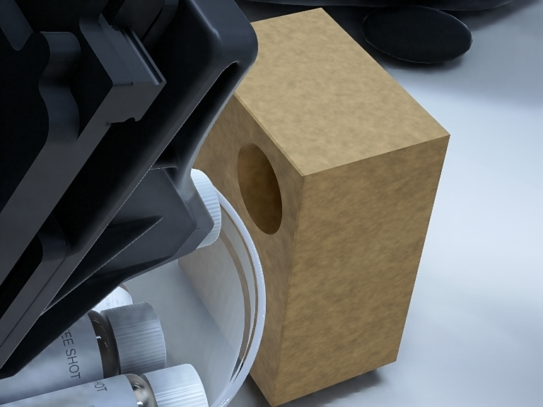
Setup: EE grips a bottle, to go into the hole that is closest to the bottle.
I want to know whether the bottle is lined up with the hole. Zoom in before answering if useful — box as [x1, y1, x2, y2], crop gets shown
[180, 110, 360, 290]
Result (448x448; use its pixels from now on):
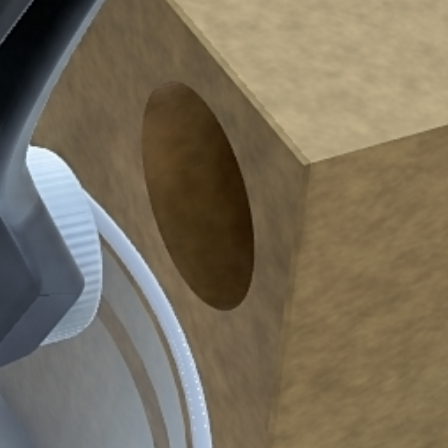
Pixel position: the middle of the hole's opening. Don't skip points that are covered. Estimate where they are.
(196, 196)
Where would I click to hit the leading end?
(55, 240)
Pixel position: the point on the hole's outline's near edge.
(244, 182)
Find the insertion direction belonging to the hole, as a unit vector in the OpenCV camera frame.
[0.88, -0.25, 0.41]
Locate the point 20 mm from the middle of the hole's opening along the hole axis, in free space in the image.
(31, 242)
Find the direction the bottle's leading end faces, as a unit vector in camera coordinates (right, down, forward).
[0.83, -0.20, 0.51]
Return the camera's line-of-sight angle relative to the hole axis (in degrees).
66
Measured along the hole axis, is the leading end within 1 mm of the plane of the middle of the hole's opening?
no
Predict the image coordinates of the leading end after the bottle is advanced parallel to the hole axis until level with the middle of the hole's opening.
(191, 202)
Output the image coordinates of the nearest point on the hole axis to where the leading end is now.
(60, 234)
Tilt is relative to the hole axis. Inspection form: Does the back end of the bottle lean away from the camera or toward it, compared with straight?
The back end leans 7° toward the camera.
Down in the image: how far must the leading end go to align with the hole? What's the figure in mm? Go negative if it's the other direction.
-0.5
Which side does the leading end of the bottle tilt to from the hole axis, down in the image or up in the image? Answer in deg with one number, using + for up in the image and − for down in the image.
-3
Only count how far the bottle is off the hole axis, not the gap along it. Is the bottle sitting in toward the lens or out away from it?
out
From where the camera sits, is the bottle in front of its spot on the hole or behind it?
behind
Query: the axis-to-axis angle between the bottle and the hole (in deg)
7
